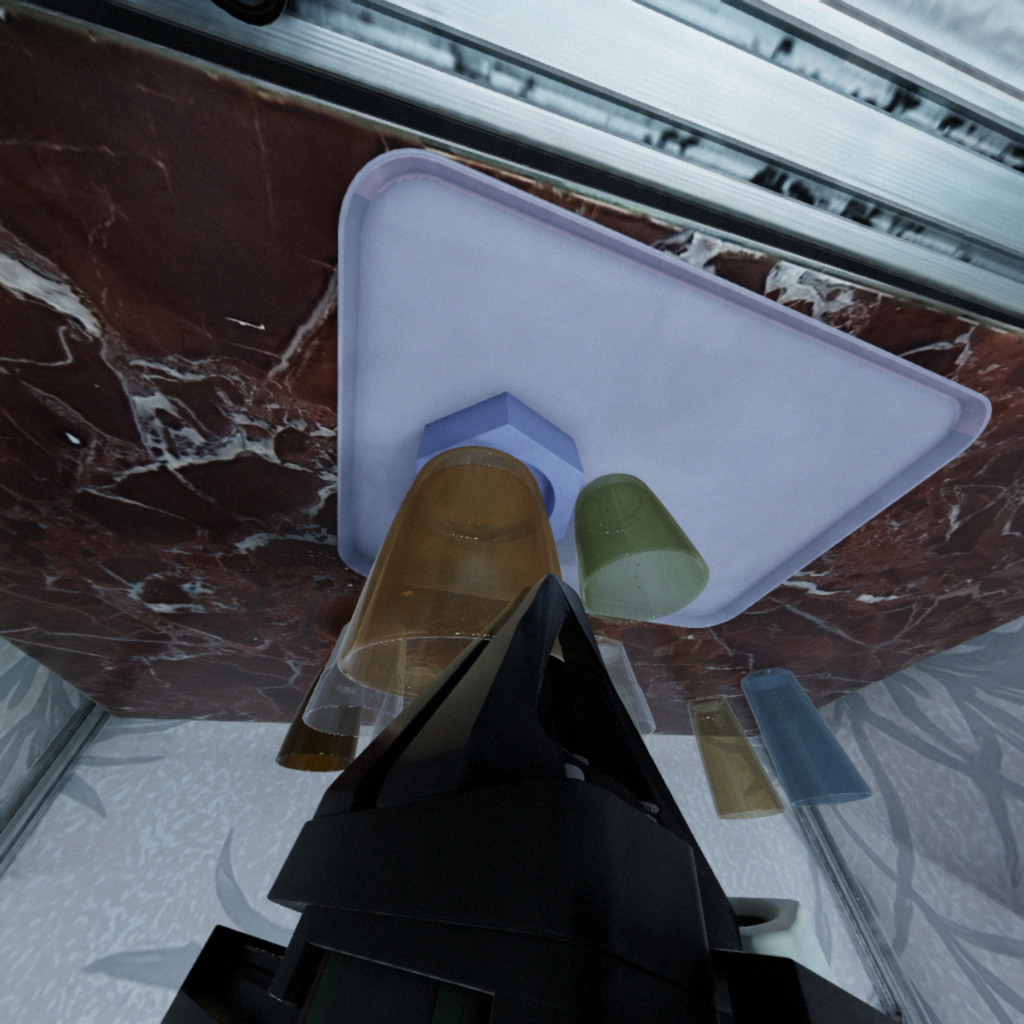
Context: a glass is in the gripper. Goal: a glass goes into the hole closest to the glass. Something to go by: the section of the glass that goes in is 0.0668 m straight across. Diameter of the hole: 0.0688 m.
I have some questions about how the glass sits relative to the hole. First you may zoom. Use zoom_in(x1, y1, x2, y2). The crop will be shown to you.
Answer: zoom_in(260, 290, 680, 710)
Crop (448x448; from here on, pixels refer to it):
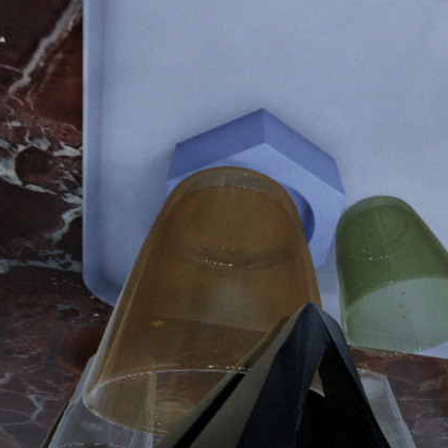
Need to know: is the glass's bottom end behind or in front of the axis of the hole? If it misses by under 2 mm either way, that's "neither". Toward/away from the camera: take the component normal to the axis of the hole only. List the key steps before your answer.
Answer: Leading end at [232, 211], hole at [253, 228]
Gap along the axis ≈ 15.0 mm
Pushed straight in, it lands at [233, 193]
Its miss has a component of 35.1 px toward the viewer
Scale that way ≈ 1.44 px/mm
Offset = 35.1 / 1.44 = 24.4 mm
So: In front
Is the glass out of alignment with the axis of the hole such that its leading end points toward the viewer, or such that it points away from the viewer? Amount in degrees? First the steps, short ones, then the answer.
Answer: If it were straight, the glass would be seen about 40° from end-on
It's seen about 47° from end-on
Its tail end leans 47 - 40 = 7° away from the viewer, so its leading end points toward the viewer
So: Toward, 7 degrees
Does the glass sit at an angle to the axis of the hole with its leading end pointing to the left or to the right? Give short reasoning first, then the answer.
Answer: Leading end at [232, 211]
50 mm back along its center line: [224, 302]
If it were straight, that would be at [228, 293]
The difference has a component of 4.6 px to the left
At about 2.54 px/mm, that's 4.6 / 2.54 = 1.8 mm
Its tail end leans asin(1.8 / 50) = 2° that way, so its leading end points to the right
So: Right
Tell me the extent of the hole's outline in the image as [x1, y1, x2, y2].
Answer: [190, 177, 314, 270]
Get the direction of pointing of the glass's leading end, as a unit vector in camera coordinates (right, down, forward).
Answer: [0.01, -0.77, 0.64]
